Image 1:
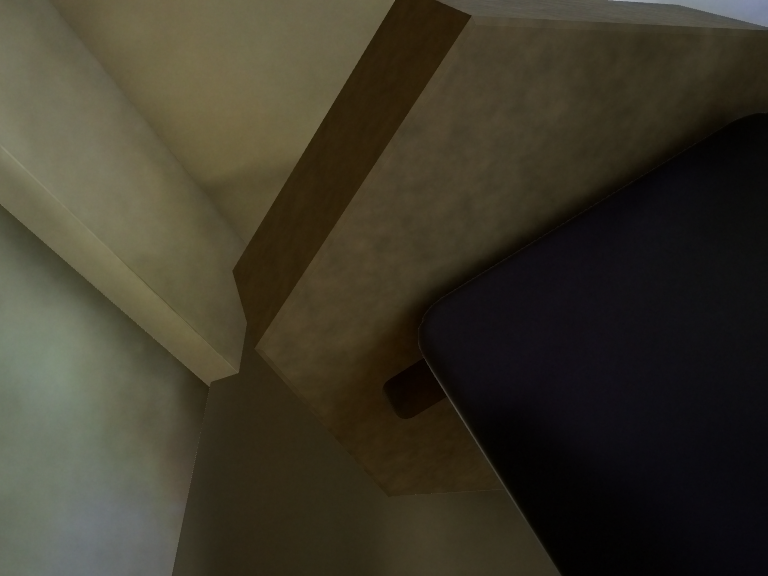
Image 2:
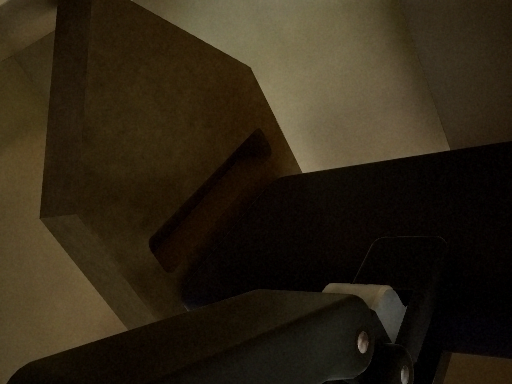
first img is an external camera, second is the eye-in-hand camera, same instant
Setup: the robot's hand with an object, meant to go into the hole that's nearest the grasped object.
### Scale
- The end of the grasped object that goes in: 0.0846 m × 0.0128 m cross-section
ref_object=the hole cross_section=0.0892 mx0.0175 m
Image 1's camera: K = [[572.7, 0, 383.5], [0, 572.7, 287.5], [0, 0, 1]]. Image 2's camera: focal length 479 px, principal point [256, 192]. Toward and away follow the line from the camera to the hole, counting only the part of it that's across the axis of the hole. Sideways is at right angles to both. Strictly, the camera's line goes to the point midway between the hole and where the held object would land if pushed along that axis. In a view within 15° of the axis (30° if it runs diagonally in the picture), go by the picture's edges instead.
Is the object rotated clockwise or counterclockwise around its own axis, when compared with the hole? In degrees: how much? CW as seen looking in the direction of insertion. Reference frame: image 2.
clockwise, 0.4°
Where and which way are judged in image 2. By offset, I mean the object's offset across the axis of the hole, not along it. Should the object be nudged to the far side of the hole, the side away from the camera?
No
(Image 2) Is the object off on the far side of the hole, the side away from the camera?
Yes
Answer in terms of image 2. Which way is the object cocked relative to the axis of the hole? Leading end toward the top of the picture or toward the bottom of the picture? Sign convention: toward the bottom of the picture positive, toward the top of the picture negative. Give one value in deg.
0.6
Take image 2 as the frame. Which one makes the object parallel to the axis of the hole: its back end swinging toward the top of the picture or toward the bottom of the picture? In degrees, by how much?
down, 0.6°
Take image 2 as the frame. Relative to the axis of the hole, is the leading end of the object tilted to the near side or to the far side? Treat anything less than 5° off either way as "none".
none
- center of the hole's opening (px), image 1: [555, 303]
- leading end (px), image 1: [585, 226]
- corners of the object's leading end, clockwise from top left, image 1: [415, 304], [745, 107], [742, 153], [434, 339]
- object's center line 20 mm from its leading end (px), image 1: [655, 280]
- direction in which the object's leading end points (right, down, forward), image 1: [-0.36, -0.56, 0.74]
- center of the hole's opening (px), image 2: [219, 192]
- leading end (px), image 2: [234, 240]
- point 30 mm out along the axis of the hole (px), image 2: [271, 185]
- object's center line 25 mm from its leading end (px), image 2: [277, 238]
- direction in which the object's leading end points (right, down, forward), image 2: [-0.74, 0.10, 0.66]
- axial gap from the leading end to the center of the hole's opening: 3.0 mm
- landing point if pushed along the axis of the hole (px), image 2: [229, 240]
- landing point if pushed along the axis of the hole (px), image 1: [577, 219]
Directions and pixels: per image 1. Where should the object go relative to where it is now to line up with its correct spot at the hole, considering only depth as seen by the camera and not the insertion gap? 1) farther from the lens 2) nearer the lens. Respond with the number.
1
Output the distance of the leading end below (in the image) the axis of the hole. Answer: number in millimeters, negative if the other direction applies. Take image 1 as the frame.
-16.4
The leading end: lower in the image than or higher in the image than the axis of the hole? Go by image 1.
higher
